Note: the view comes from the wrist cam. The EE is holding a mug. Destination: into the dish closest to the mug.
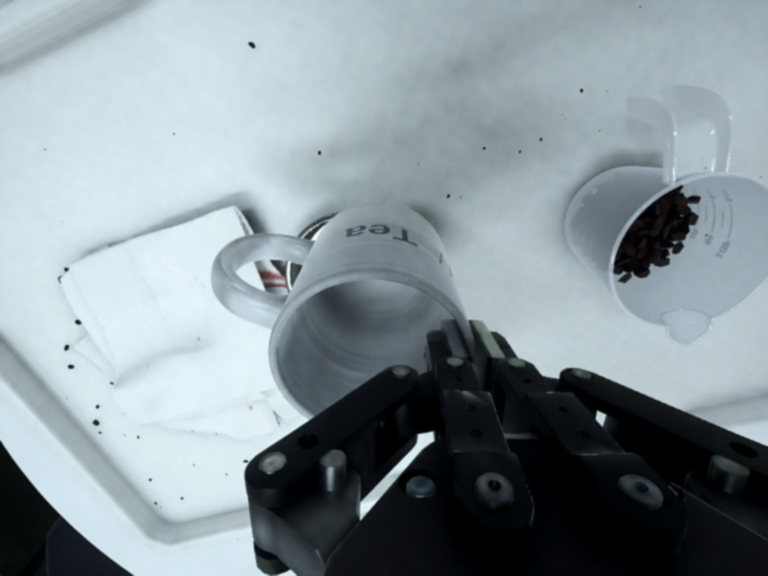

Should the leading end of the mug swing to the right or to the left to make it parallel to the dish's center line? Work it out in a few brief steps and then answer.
Leading end at [378, 266]
50 mm back along its center line: [375, 308]
If it were straight, that would be at [373, 303]
The difference has a component of 2.9 px to the right
At about 2.02 px/mm, that's 2.9 / 2.02 = 1.4 mm
Its tail end leans asin(1.4 / 50) = 2° that way, so its leading end points to the left
=> Right
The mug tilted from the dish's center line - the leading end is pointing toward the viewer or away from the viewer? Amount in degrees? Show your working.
If it were straight, the mug would be seen about 22° from end-on
It's seen about 24° from end-on
Its tail end leans 24 - 22 = 2° away from the viewer, so its leading end points toward the viewer
=> 2 deg toward
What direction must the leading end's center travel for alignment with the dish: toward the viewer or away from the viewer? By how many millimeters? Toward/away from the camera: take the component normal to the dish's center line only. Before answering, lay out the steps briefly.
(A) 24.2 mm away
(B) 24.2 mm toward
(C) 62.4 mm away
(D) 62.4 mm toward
Leading end at [378, 266], dish at [354, 281]
Gap along the axis ≈ 25.9 mm
Pushed straight in, it lands at [380, 252]
Its miss has a component of 32.9 px toward the viewer
Scale that way ≈ 1.36 px/mm
Offset = 32.9 / 1.36 = 24.2 mm
=> A
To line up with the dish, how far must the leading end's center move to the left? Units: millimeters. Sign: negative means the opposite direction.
+13.3
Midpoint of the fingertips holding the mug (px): [458, 341]
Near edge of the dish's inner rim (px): [366, 218]
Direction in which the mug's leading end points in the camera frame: [0.02, -0.46, 0.89]
